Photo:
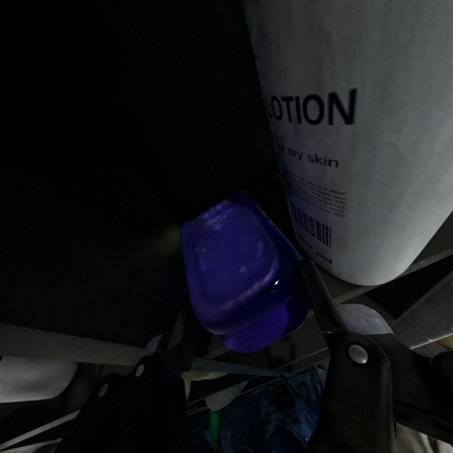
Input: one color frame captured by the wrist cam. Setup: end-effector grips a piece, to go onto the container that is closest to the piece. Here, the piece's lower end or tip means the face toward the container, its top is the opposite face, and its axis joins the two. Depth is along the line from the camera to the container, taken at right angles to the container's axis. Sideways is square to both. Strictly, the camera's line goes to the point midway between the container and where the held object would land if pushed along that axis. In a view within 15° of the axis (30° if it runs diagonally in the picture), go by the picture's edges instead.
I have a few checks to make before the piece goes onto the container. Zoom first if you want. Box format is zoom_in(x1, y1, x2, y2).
zoom_in(110, 183, 380, 453)
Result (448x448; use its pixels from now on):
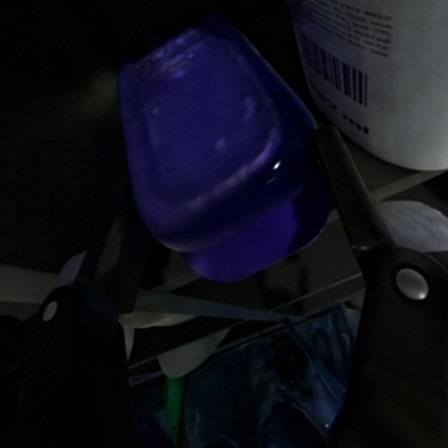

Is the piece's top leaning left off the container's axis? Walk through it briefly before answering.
Lower end at (194,102)
10 mm back along its center line: (183,90)
If it were straight, that would be at (185,89)
The difference has a component of 2.1 px left
At about 2.35 px/mm, that's 2.1 / 2.35 = 0.9 mm
Its top leans asin(0.9 / 10) = 5° that way, so its lower end points right
=> Yes

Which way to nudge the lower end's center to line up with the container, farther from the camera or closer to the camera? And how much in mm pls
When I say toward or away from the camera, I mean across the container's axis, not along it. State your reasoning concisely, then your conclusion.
Lower end at (194,102), container at (219,146)
Gap along the axis ≈ 35.0 mm
Pushed straight on, it lands at (220,138)
Its miss has a component of 5.9 px farther from the camera
Scale that way ≈ 1.63 px/mm
Offset = 5.9 / 1.63 = 3.6 mm
=> Closer, 3.6 mm

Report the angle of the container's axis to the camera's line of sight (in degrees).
32 degrees

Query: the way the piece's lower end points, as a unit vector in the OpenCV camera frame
[0.48, 0.58, 0.66]
